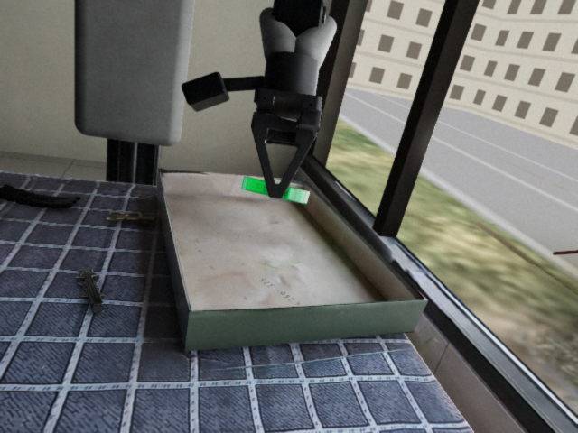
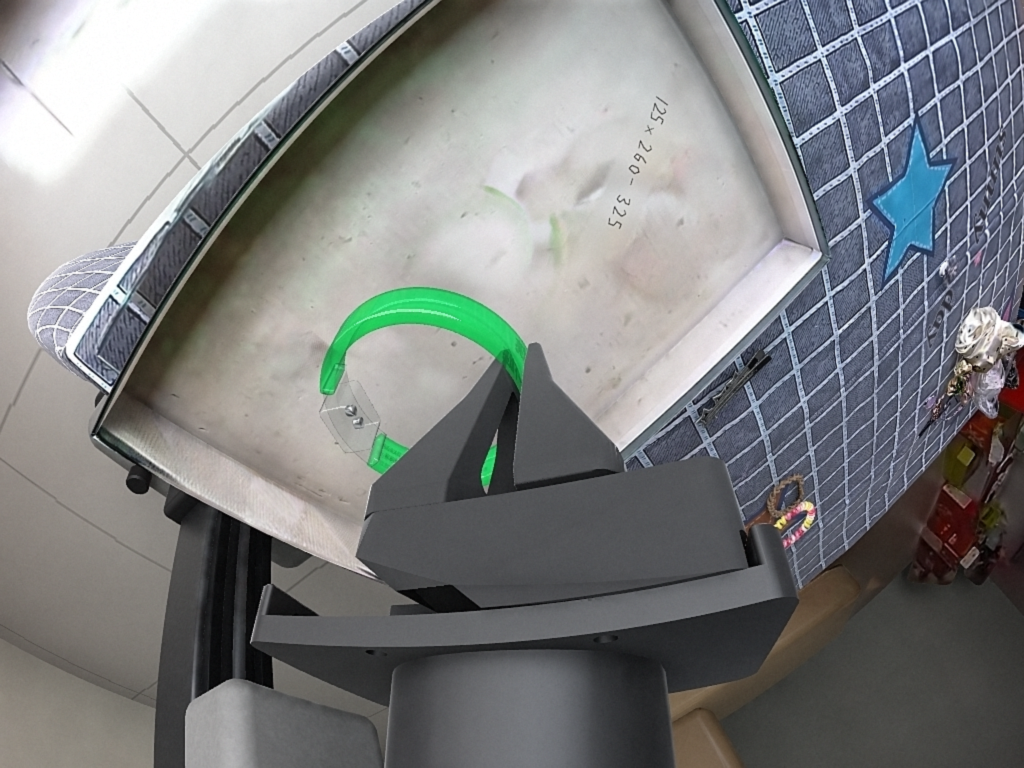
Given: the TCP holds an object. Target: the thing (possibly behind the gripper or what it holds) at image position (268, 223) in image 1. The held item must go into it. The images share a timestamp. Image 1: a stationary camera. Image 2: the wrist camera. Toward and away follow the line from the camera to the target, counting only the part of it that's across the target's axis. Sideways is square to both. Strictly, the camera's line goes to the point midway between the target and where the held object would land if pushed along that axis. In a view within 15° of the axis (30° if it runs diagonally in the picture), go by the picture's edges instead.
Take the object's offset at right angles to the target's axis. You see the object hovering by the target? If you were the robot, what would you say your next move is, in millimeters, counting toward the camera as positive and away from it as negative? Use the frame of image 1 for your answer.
+37.1 mm
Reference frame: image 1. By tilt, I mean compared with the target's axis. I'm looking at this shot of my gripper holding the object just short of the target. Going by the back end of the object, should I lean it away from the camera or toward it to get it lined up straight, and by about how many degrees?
Toward the camera, 20°
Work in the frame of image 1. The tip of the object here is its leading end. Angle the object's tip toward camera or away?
away
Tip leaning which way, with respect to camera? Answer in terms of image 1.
Toward the camera.
